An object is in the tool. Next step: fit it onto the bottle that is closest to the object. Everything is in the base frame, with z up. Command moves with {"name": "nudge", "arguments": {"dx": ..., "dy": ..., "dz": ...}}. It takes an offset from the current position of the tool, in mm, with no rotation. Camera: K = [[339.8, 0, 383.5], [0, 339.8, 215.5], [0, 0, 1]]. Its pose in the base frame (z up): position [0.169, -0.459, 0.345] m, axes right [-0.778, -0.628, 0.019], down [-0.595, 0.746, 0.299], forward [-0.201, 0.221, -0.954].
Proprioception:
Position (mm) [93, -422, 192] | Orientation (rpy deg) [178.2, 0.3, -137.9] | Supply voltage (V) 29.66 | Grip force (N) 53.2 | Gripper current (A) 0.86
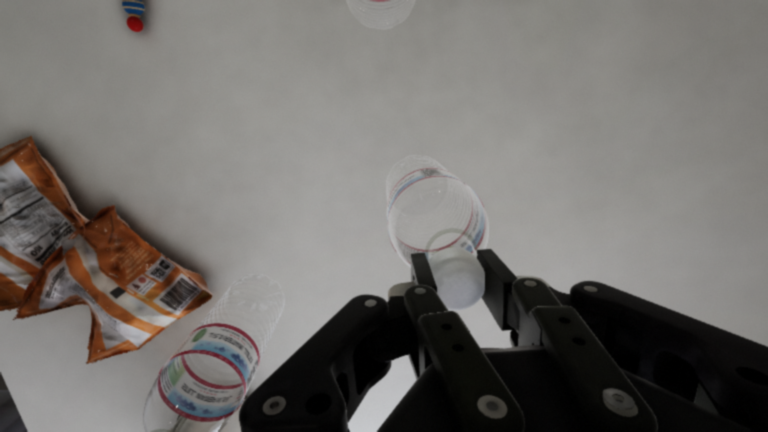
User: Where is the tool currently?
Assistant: [93, -422, 192]

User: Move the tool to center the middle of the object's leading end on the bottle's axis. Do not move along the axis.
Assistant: {"name": "nudge", "arguments": {"dx": 2, "dy": -5, "dz": 0}}
